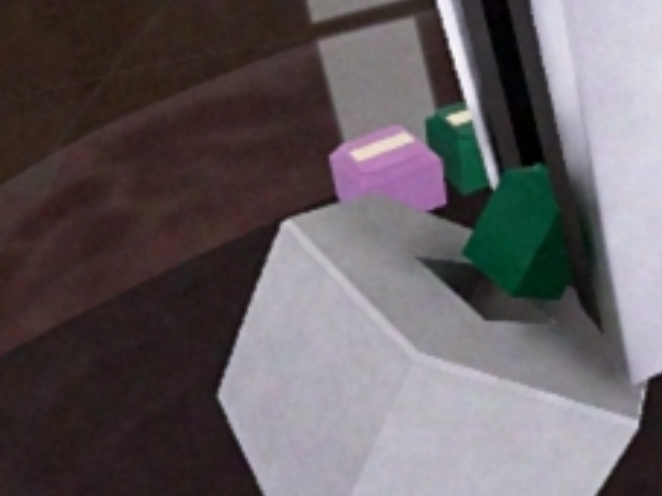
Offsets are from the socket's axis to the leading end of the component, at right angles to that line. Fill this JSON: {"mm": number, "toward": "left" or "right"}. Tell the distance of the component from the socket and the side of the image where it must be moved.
{"mm": 1.5, "toward": "left"}

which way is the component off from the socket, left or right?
right

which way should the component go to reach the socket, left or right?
left

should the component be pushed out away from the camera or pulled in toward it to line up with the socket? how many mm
pulled in toward the camera, 3.7 mm
